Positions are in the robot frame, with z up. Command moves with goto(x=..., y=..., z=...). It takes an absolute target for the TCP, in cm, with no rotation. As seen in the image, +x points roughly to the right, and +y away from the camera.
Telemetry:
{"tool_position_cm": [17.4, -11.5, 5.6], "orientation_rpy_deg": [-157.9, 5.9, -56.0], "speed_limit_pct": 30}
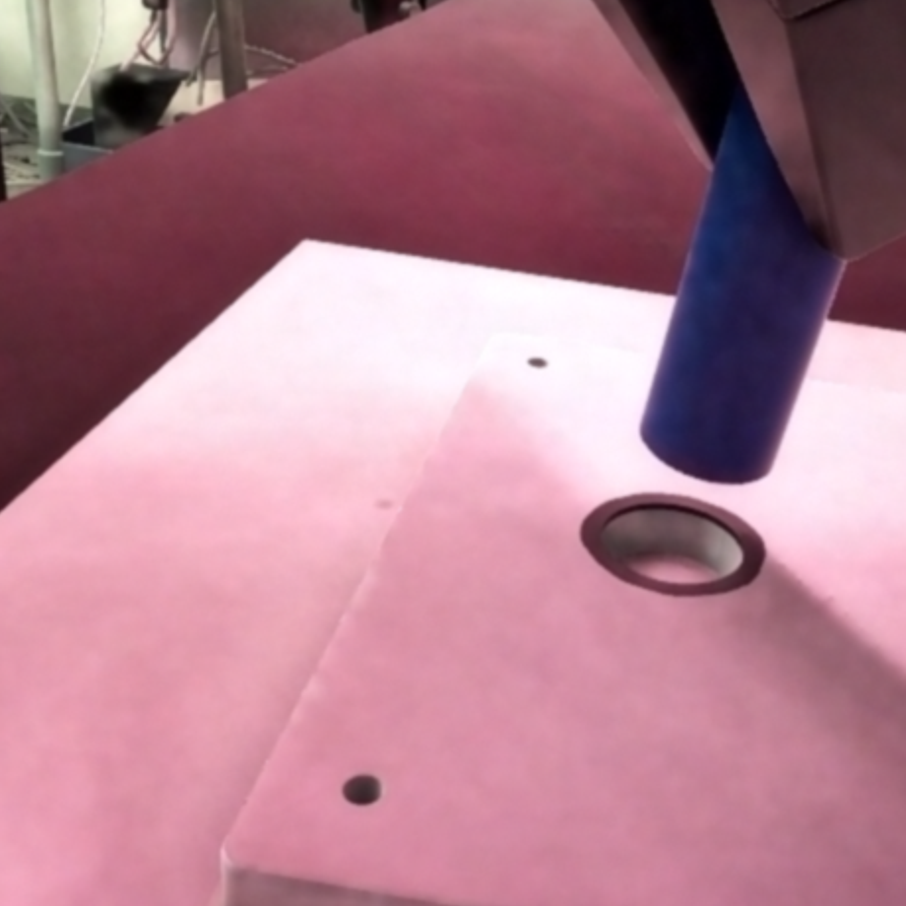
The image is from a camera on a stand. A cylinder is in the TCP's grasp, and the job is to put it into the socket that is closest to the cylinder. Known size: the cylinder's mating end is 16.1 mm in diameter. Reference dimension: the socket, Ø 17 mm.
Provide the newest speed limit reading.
30%

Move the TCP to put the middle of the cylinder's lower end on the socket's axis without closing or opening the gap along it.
goto(x=17.2, y=-11.7, z=5.6)

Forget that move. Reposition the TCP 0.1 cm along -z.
goto(x=17.4, y=-11.5, z=5.5)
